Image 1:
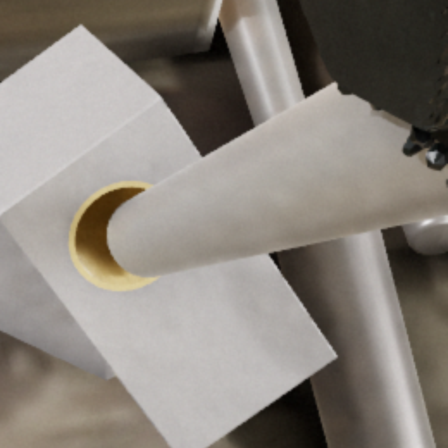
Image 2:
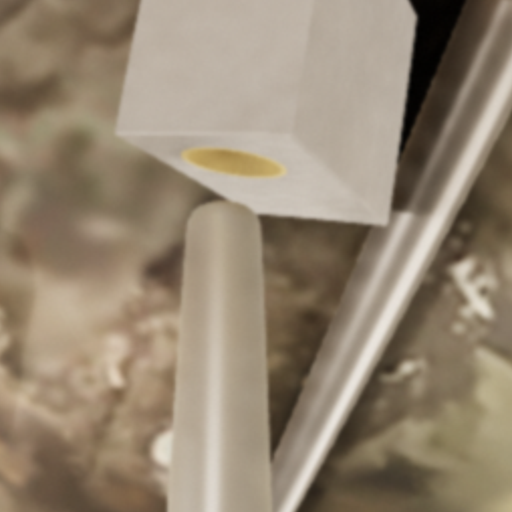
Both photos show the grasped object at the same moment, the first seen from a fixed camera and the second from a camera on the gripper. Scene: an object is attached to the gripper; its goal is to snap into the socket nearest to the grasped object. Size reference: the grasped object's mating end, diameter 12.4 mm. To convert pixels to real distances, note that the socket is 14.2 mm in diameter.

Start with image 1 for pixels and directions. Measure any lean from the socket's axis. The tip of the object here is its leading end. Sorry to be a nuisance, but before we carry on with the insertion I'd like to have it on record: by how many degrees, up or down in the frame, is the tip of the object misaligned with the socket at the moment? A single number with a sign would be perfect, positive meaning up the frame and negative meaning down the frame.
-28°

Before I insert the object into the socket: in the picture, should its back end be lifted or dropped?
Dropped

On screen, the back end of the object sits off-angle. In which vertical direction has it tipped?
Up

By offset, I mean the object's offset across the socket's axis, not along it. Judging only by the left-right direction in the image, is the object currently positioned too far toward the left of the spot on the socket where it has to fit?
Yes

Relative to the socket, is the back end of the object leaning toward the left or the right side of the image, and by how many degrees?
Toward the right side, 3 degrees

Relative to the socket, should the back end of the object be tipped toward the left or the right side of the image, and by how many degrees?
Toward the left side, 3 degrees

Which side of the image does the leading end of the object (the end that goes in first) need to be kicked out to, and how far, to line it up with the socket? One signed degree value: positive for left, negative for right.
-3°

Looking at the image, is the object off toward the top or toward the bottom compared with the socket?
It's off toward the top of the image.
